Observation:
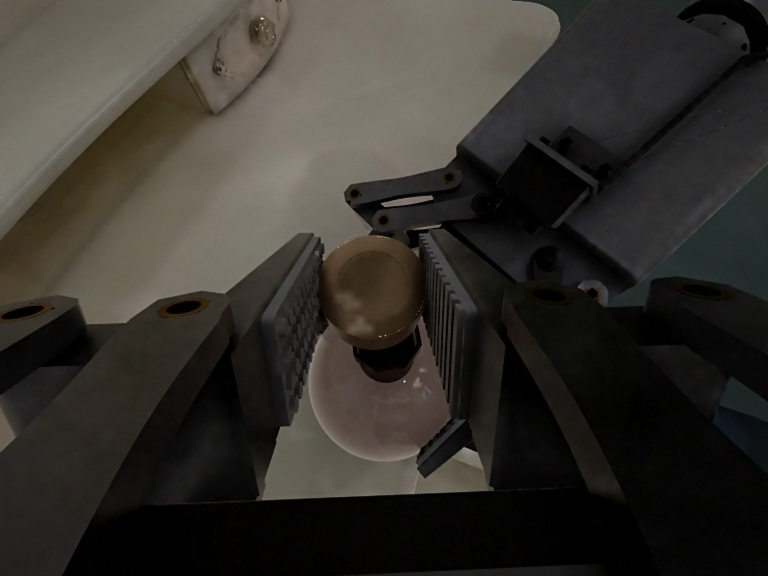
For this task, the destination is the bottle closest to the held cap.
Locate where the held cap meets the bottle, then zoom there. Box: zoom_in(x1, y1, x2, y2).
zoom_in(260, 190, 470, 400)
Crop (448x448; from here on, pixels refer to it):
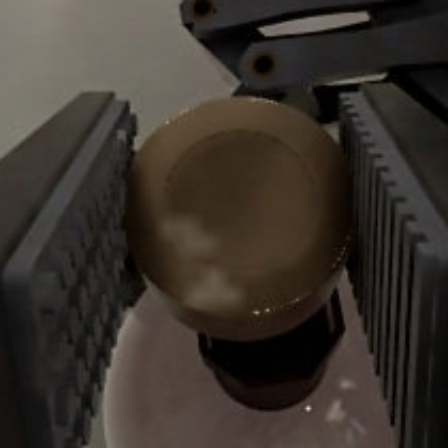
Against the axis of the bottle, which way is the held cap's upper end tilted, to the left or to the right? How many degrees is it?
0 degrees
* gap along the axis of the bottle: 14 mm
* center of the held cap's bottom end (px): (242, 237)
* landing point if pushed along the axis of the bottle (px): (246, 270)
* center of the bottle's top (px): (268, 311)
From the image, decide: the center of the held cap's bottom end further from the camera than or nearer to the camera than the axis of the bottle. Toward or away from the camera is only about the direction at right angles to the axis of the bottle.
further
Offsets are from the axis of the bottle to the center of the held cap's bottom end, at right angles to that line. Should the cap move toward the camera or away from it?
toward
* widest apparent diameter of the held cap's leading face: 210 px
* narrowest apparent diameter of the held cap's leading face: 198 px
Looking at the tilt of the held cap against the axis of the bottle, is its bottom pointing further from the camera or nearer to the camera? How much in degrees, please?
further, 2 degrees
